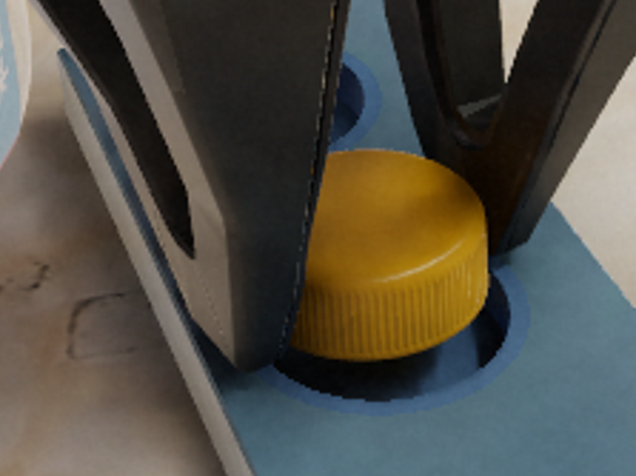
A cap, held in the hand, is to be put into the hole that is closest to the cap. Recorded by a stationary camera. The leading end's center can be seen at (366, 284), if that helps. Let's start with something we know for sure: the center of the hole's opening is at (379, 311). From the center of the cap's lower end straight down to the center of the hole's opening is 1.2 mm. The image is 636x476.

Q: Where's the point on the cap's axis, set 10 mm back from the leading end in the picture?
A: (363, 217)
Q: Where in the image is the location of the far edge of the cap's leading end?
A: (365, 215)
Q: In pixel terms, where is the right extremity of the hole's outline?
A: (510, 308)
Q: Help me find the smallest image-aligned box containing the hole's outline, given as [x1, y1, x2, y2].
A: [250, 232, 509, 400]
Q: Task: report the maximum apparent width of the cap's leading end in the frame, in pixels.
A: 243
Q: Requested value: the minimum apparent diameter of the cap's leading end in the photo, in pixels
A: 146
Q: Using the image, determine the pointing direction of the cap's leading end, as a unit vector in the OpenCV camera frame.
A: [0.03, 0.83, 0.56]
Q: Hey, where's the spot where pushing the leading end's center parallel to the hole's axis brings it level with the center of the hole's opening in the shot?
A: (366, 291)
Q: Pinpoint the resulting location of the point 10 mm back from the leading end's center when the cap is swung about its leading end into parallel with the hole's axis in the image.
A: (364, 219)
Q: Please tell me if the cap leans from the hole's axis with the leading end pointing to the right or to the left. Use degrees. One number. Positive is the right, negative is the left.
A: 1
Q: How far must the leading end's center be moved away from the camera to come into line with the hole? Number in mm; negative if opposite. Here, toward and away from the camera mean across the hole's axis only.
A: -4
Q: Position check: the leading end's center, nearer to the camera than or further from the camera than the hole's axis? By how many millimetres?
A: 4 mm further
